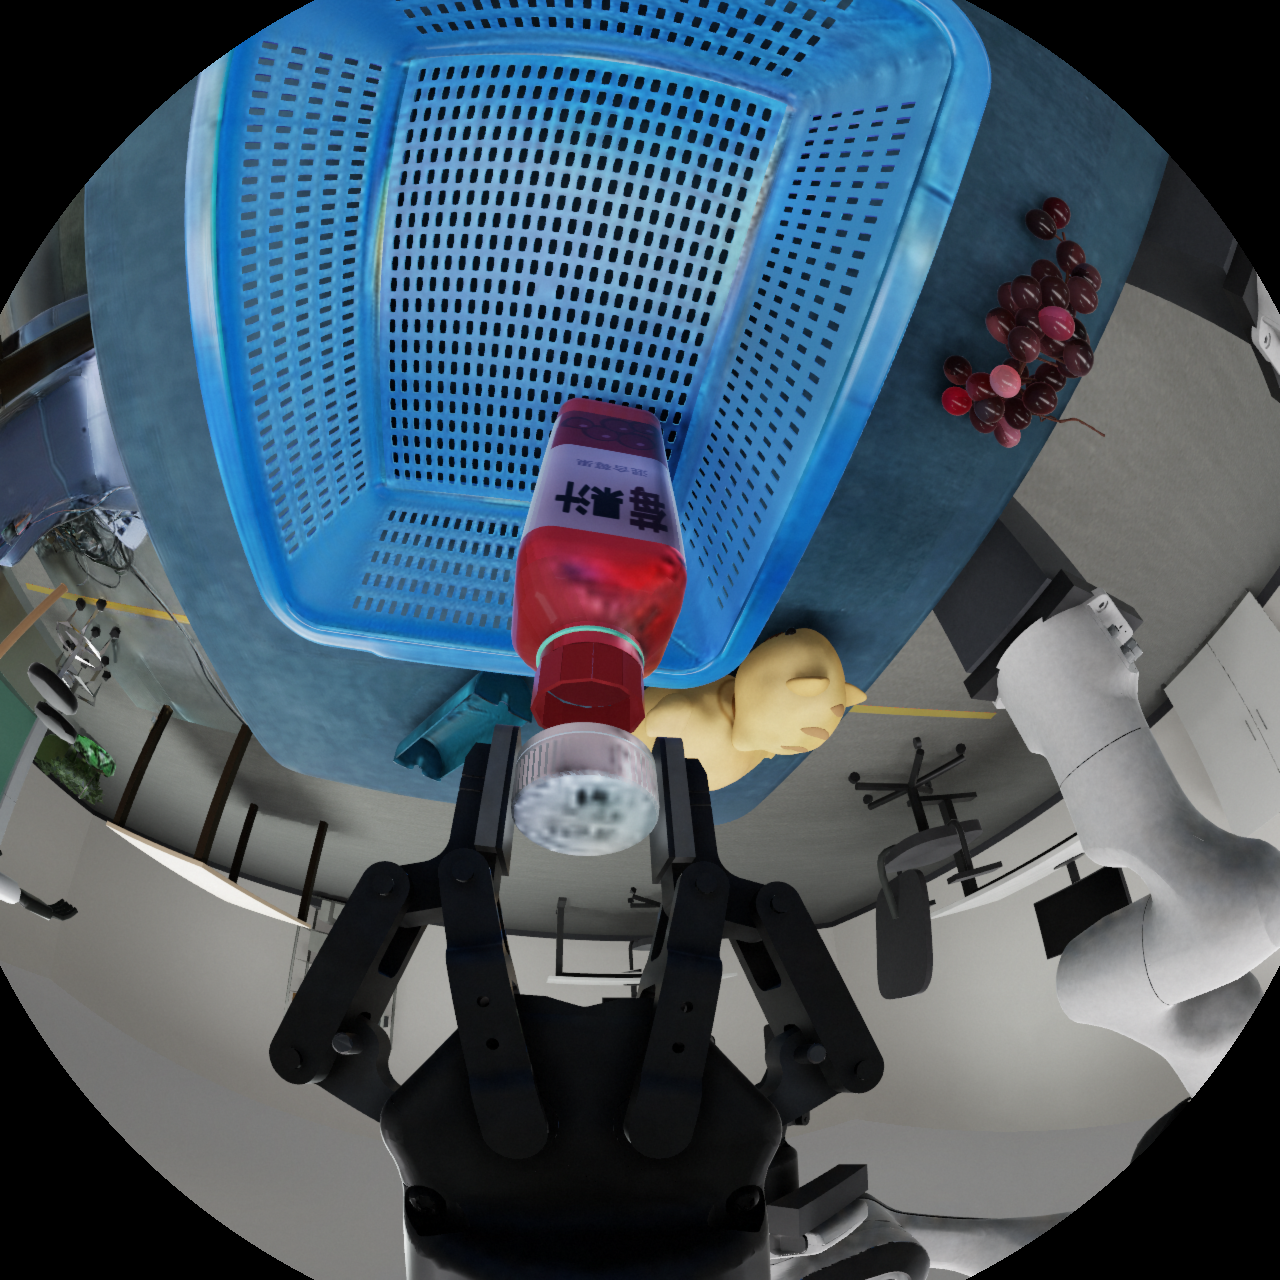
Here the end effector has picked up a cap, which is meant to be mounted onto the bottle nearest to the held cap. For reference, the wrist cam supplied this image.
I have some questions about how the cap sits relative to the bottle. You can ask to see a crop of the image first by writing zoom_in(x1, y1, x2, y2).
zoom_in(470, 580, 730, 840)
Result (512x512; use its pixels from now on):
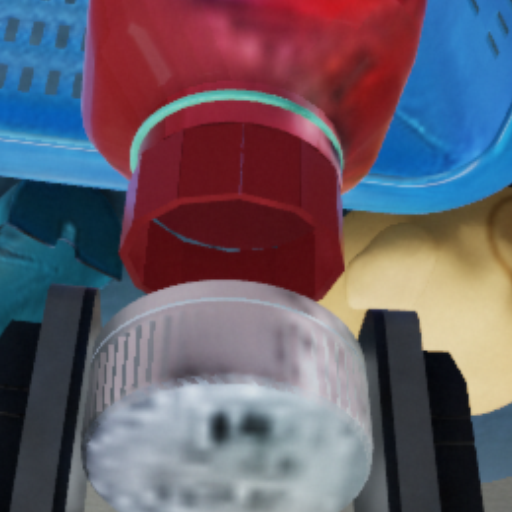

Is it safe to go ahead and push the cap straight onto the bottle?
Not yet. Tilt the cap's back end 13° away from the viewer, pivoting on its leading end. Move the cap 0.41 cm toward the viewer. Then guide it straight on.

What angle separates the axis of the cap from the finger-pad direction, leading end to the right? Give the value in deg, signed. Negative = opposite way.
-1

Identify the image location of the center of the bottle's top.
[232, 262]

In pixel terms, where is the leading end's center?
[227, 379]

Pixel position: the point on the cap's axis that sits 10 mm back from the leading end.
[226, 433]

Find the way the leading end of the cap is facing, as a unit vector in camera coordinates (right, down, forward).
[-0.07, -0.56, 0.82]

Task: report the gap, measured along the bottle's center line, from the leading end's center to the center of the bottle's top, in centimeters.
1.77 cm

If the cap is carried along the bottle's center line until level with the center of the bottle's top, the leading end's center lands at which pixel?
[231, 277]

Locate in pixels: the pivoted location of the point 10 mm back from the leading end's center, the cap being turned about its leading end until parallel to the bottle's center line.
[225, 442]

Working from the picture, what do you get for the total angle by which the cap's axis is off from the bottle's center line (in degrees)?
13°
